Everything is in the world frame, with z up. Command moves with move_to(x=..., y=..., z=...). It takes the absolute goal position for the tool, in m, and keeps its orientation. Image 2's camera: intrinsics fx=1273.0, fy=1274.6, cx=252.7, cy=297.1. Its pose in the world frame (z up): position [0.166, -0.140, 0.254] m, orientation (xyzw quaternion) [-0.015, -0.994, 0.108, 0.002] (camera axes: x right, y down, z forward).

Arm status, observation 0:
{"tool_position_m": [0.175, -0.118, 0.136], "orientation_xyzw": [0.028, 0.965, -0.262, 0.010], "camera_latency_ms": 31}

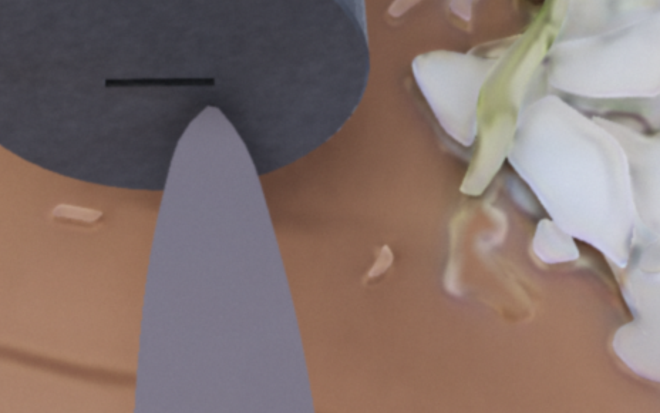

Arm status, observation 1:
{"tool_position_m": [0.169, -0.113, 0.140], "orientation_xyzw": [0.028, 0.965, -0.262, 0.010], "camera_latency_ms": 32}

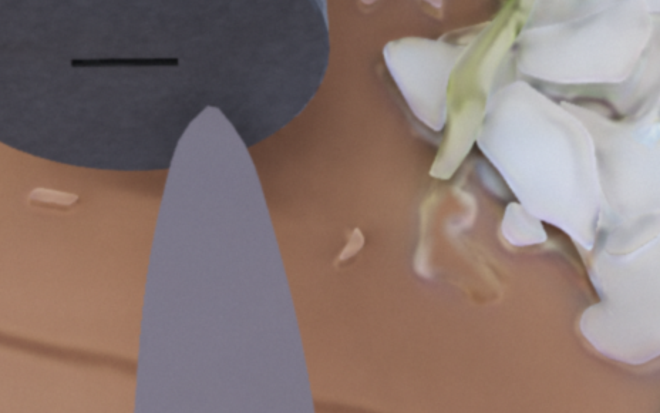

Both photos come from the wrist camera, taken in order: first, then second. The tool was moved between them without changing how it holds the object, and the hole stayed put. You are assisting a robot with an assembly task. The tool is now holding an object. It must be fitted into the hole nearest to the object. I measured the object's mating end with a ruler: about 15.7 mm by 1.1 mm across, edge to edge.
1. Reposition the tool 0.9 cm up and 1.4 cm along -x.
move_to(x=0.155, y=-0.113, z=0.149)
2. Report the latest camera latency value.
32 ms
